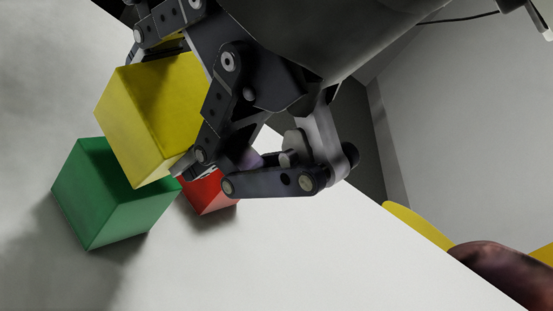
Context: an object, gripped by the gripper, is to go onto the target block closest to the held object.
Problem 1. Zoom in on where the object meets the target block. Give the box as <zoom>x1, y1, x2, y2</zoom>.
<zoom>0, 20, 210, 230</zoom>
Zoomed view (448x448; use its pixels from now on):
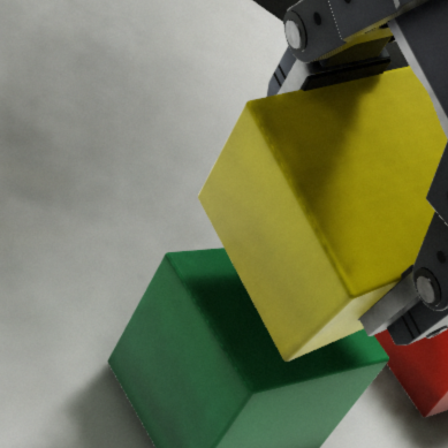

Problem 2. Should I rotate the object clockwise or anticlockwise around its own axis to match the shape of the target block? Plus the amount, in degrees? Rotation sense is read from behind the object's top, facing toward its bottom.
5° clockwise

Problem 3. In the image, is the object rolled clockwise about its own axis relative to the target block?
no

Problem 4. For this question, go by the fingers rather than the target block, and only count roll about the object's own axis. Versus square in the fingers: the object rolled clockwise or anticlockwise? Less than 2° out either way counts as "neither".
neither

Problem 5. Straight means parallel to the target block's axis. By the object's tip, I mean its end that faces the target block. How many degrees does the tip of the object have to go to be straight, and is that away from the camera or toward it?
24°, toward the camera

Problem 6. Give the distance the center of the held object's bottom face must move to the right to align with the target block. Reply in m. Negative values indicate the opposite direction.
-0.0001

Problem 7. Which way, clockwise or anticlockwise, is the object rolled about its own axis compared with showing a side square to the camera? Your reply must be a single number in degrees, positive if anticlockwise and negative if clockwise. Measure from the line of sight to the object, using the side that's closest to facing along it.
-26
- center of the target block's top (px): [284, 307]
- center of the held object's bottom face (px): [323, 249]
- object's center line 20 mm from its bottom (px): [348, 220]
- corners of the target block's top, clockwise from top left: [163, 250], [310, 238], [392, 359], [251, 393]
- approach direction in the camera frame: [-0.59, 0.65, 0.48]
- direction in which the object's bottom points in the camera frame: [-0.56, 0.35, 0.76]
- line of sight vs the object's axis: 30°
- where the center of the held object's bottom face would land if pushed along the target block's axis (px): [284, 307]
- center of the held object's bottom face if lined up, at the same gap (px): [322, 250]
